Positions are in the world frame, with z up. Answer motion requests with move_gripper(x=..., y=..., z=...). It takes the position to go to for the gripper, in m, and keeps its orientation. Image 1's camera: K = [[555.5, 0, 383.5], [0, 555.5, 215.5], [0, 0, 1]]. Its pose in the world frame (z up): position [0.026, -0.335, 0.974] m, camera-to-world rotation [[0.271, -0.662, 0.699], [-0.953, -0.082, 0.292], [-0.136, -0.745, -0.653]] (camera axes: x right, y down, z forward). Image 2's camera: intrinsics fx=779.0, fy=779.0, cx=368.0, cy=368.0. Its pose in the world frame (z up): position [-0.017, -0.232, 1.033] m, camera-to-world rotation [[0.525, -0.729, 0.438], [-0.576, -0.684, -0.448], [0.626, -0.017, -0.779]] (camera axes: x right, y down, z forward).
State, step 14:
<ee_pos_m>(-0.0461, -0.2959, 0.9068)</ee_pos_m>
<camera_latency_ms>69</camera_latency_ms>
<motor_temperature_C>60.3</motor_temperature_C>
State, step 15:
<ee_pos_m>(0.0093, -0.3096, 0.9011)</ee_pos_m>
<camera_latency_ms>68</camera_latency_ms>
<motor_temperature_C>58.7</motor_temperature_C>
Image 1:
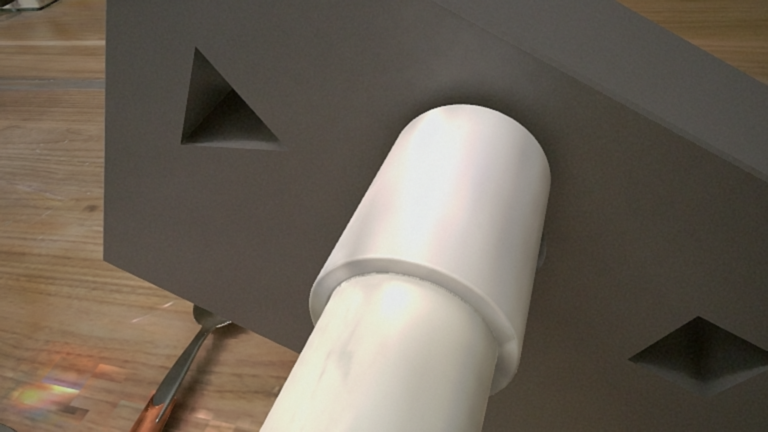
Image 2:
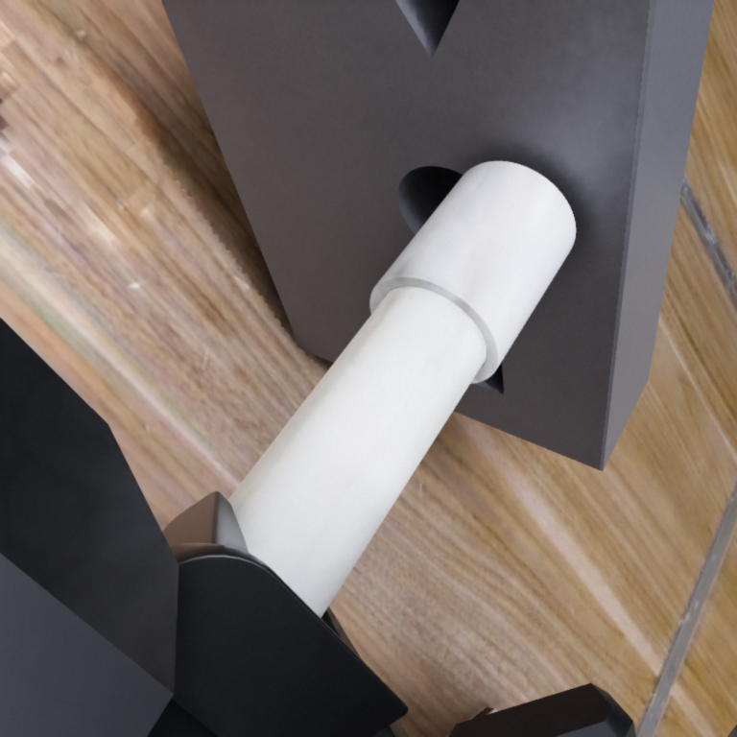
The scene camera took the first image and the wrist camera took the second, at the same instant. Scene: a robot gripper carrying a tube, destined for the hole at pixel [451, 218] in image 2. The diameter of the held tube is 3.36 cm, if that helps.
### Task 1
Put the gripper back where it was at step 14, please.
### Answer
move_gripper(x=-0.0461, y=-0.2959, z=0.9068)
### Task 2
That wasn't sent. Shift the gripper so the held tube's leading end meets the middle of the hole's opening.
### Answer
move_gripper(x=0.0141, y=-0.3087, z=0.8762)
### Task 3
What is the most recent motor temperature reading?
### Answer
58.7 C
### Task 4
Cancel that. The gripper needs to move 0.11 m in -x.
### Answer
move_gripper(x=-0.1007, y=-0.3096, z=0.9011)
